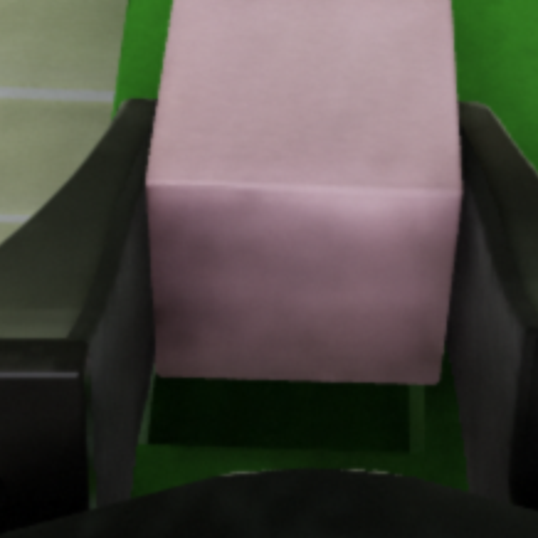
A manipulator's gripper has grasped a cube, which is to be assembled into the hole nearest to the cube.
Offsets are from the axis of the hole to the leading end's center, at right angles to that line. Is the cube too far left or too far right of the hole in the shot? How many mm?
Right, 1.6 mm
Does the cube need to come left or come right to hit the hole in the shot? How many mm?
Left, 1.6 mm
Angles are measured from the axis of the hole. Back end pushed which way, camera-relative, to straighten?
Toward the camera.
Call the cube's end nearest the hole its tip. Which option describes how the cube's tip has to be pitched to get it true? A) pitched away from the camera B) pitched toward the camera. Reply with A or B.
A
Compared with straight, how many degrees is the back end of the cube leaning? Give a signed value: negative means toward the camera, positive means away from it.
+10°
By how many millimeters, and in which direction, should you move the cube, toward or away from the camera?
4.0 mm toward the camera
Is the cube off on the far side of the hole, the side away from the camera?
Yes
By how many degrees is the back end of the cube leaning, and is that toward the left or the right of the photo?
2°, toward the left.
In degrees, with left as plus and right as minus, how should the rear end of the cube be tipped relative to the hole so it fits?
-2°
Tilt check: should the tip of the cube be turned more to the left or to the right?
left
